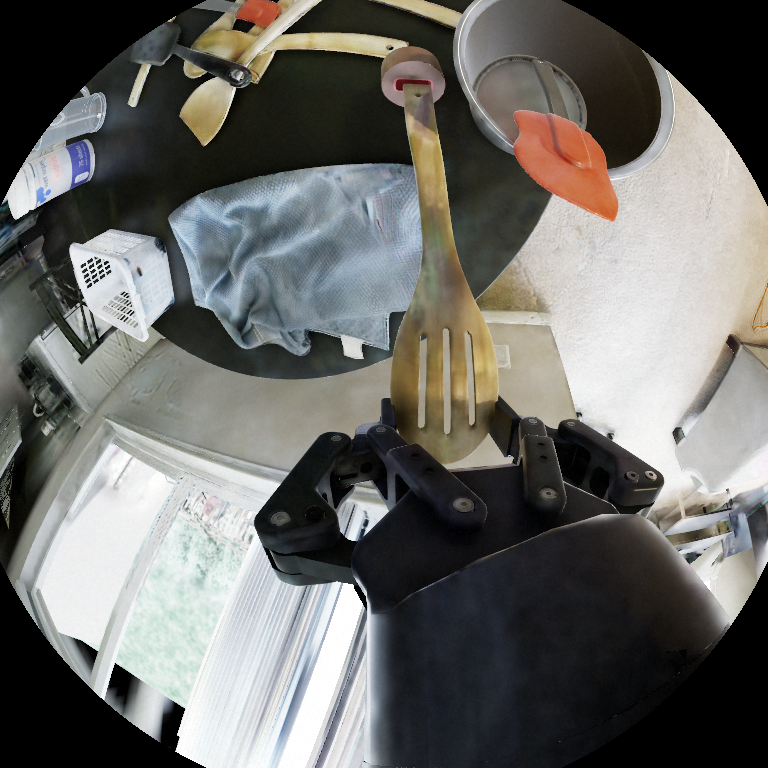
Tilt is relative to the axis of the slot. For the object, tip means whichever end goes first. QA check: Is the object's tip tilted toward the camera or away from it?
The tip is tilted 4° toward the camera.

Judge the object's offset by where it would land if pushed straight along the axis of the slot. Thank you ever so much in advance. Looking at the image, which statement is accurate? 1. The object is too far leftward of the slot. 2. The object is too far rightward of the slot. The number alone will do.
2

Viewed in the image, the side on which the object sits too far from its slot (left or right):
Right

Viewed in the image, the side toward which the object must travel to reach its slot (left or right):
Left
